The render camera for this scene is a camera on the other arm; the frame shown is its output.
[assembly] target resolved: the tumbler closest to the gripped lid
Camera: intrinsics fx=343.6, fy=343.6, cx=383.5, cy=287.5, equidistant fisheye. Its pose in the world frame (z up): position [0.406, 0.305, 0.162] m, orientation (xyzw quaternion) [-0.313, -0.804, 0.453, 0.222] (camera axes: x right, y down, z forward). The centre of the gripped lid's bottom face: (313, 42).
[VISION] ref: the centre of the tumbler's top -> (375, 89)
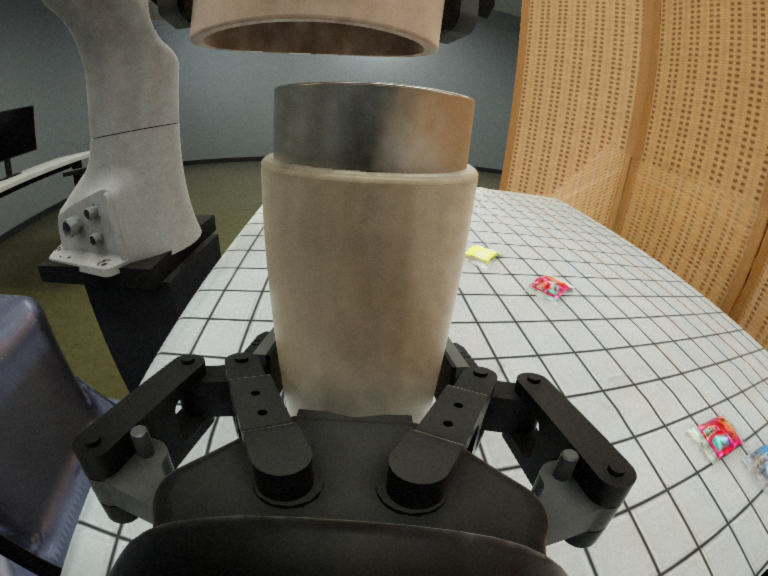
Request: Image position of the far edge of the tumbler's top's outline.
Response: (368, 93)
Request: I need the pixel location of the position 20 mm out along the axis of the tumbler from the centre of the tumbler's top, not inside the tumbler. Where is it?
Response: (380, 24)
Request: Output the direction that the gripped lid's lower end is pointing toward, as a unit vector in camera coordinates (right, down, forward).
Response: [-0.11, 0.84, 0.52]
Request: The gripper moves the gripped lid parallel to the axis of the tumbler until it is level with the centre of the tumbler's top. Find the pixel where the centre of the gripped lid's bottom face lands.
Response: (311, 86)
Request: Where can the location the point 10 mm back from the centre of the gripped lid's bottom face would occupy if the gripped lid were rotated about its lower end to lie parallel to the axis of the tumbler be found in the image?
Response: (316, 8)
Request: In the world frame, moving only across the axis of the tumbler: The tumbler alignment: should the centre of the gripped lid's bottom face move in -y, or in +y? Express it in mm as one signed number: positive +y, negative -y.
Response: 5.2
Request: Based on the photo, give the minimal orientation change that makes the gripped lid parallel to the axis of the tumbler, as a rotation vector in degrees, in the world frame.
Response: [3, 0, 0]
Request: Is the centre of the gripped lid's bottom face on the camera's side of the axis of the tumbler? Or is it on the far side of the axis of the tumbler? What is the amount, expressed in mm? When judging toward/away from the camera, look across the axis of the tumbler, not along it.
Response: Can't tell exactly from this view: probably between 17.0 mm to the camera's side and 5.0 mm to the camera's side. A closer look or another angle would help.
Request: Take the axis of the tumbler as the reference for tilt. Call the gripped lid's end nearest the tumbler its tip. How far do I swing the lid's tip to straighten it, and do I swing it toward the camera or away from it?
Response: 3°, toward the camera
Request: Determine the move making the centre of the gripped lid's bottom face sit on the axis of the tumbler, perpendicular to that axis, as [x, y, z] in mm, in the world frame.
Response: [-18.2, 5.2, 0.0]
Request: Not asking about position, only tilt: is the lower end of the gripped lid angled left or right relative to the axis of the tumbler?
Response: left
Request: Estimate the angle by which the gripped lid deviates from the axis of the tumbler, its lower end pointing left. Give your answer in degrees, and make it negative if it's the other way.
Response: 2
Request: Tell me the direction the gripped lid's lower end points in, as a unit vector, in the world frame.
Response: [0.00, -0.05, -1.00]
